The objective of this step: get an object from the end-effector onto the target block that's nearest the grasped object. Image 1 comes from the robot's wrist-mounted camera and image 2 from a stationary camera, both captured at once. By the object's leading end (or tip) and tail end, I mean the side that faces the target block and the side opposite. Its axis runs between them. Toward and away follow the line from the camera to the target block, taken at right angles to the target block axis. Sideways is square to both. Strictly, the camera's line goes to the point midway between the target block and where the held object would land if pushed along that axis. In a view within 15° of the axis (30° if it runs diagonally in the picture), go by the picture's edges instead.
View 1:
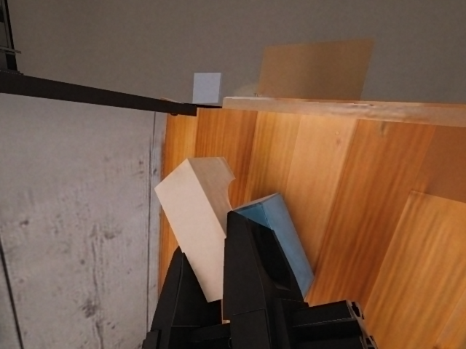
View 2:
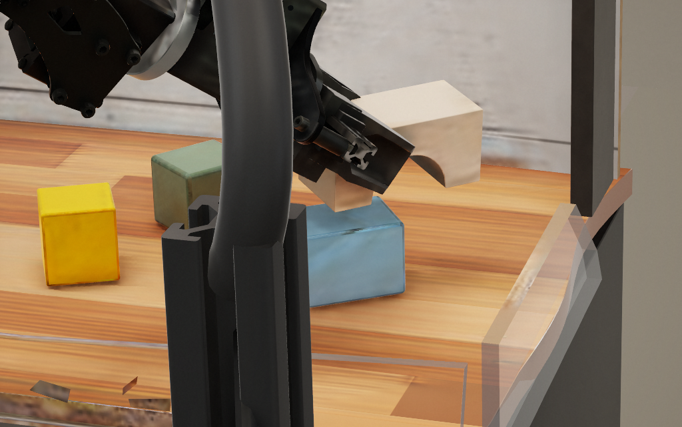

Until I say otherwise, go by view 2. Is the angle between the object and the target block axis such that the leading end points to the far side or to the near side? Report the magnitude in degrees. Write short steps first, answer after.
If it were straight, the object would be seen about 68° from end-on
It's seen about 64° from end-on
Its tail end leans 68 - 64 = 4° to the near side, so its leading end points to the far side
Final answer: far side, 4°
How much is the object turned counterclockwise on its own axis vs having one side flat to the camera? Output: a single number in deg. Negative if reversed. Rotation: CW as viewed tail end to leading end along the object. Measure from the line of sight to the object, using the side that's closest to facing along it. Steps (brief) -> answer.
Across its leading end, its midline runs from (316, 196) to (460, 165)
Square to the camera, that would run from (307, 178) to (471, 183)
So it's rolled about 29° counterclockwise
Final answer: 29
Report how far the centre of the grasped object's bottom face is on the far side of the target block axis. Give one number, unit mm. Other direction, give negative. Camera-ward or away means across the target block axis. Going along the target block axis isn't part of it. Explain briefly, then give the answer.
View 2: leading end at (389, 180), target block at (314, 219)
View 1: leading end at (230, 214), target block at (259, 255)
Let g be the gap along the axis, d the offset away from view 2's camera, and s the offset to the right in view 2
s ≈ 28.1 mm
In view 2 it looks 13.5 mm out along the axis: 0.92 g + 0.39 d - 0.01 s = 13.5
In view 1 it looks -26.5 mm across the axis (down is positive): -0.7 d - 0.72 s = -26.5
Solving: g = 11.2 mm, d = 9.0 mm
Final answer: 9.0
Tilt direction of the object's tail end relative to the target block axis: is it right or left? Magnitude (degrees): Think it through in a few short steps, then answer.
Leading end at (389, 180)
20 mm back along its center line: (390, 131)
If it were straight, that would be at (388, 130)
The difference has a component of 2.7 px right
At about 2.73 px/mm, that's 2.7 / 2.73 = 1.0 mm
Its tail end leans asin(1.0 / 20) = 3° that way, so its leading end points left
Final answer: right, 3°
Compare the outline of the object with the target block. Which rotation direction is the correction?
Clockwise
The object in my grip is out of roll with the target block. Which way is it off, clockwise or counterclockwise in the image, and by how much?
Counterclockwise, by 10°.
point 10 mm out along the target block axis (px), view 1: (250, 263)
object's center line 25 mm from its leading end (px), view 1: (201, 228)
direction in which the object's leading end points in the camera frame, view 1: [0.54, -0.09, 0.84]
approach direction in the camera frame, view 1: [0.60, -0.14, 0.79]
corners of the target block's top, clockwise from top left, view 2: (223, 217), (379, 194), (405, 222), (245, 246)
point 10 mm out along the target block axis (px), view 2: (313, 194)
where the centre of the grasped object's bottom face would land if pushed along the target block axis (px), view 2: (389, 208)
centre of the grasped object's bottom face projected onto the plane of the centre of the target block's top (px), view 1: (241, 209)
